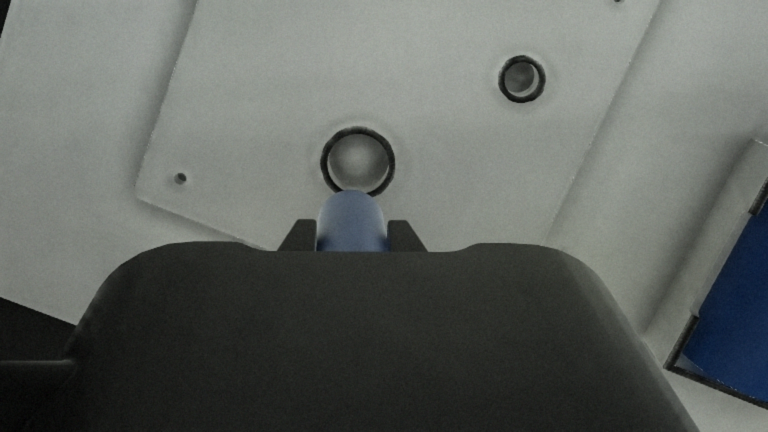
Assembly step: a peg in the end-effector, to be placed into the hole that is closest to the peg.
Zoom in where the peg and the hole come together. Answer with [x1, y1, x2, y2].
[260, 100, 450, 290]
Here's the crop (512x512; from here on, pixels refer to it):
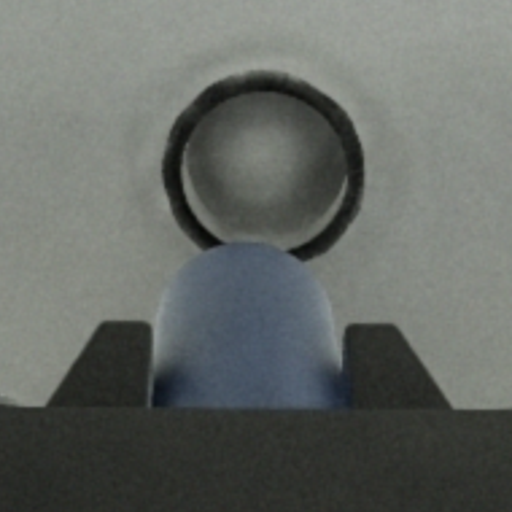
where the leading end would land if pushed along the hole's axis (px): (261, 231)
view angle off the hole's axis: 13°

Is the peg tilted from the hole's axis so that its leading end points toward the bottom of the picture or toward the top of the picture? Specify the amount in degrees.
0°
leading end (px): (244, 325)
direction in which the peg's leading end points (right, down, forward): [-0.05, -0.28, 0.96]
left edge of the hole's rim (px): (180, 173)
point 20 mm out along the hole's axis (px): (255, 220)
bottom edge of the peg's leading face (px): (245, 408)
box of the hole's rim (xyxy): [181, 92, 347, 254]
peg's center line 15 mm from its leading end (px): (246, 378)

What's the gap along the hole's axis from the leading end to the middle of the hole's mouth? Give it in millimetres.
Unclear when looking along the axis: probably 27 to 52 mm. A side view would settle it.
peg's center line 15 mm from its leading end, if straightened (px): (235, 376)

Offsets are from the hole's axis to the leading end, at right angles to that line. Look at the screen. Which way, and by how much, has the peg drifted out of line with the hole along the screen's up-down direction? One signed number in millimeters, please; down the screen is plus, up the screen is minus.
+6.1 mm

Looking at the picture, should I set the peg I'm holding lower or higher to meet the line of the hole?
higher

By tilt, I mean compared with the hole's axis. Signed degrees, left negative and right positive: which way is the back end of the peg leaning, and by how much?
+3°

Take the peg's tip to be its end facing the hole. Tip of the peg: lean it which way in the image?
Right
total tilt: 3°
